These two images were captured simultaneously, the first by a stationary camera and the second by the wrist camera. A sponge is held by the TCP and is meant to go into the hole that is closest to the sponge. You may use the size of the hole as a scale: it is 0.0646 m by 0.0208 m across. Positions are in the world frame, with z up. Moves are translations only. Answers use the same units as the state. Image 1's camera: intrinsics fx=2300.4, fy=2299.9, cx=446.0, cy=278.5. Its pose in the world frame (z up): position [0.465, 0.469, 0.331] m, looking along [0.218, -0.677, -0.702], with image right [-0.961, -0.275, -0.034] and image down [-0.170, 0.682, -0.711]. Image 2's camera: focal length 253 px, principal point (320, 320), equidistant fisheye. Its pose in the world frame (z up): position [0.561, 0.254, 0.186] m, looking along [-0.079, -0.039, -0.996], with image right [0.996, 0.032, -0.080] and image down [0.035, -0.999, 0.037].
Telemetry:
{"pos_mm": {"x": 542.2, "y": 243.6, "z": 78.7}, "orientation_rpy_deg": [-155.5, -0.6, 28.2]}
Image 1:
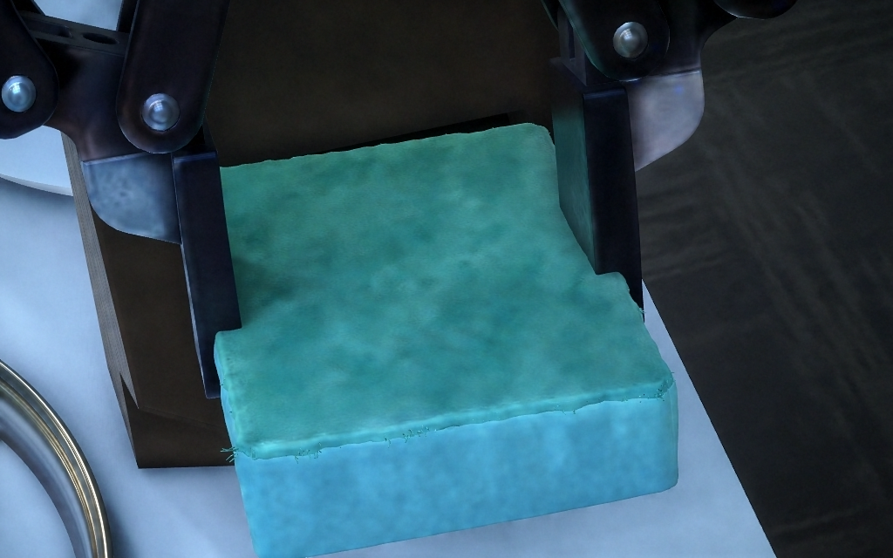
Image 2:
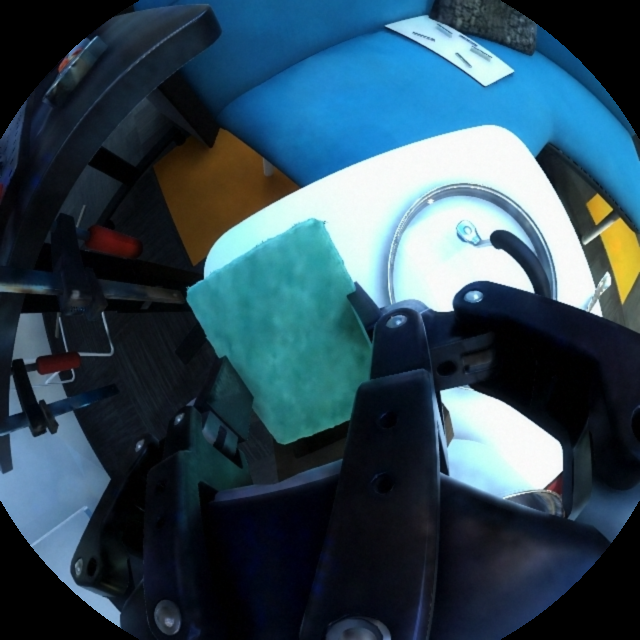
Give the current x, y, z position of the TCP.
{"x": 542.2, "y": 243.6, "z": 78.7}
